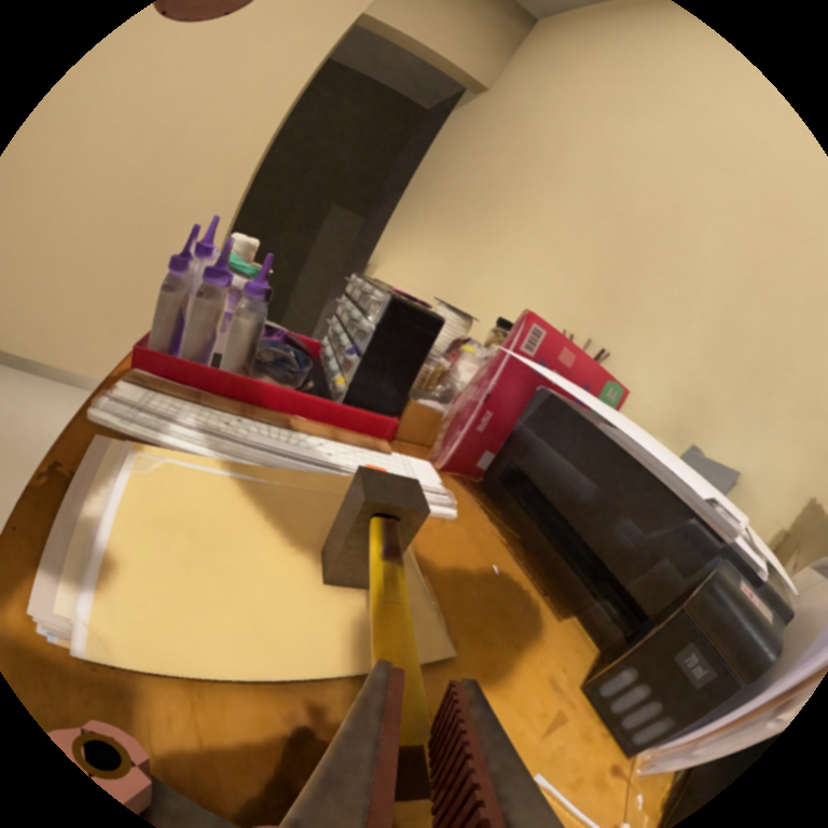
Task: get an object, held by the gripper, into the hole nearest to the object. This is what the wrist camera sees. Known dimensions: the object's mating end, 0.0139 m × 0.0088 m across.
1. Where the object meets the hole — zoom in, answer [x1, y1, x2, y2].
[320, 490, 470, 640]
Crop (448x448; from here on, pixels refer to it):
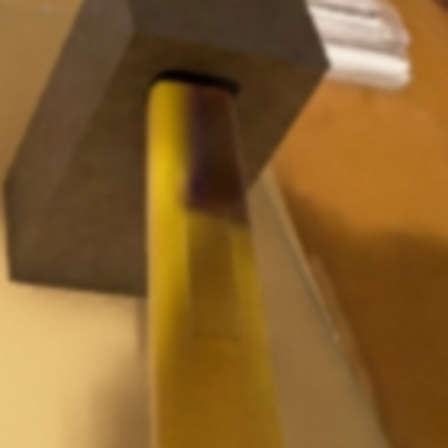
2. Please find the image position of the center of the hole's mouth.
(192, 95)
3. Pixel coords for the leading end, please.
(189, 100)
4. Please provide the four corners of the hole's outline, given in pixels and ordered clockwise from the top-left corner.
(160, 66), (246, 81), (221, 122), (138, 108)
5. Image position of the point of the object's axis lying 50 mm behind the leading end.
(205, 308)
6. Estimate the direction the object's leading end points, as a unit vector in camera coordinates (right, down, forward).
[-0.12, -0.25, 0.96]
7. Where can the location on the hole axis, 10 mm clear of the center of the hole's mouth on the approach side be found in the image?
(202, 137)
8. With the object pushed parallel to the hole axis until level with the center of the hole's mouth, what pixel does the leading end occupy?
(186, 87)
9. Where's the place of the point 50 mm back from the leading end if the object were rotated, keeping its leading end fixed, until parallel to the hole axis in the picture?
(253, 355)
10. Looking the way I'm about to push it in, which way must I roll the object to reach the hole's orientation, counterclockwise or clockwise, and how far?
Clockwise, 10.9°.
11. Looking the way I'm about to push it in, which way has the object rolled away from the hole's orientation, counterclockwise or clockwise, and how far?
Counterclockwise, 10.9°.
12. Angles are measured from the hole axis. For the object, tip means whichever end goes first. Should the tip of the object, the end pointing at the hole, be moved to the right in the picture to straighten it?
No
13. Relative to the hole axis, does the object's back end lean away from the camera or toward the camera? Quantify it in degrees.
toward, 14.3 deg
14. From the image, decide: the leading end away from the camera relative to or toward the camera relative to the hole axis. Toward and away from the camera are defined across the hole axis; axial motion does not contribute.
toward
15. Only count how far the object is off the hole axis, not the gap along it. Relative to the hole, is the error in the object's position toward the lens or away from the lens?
Toward the lens
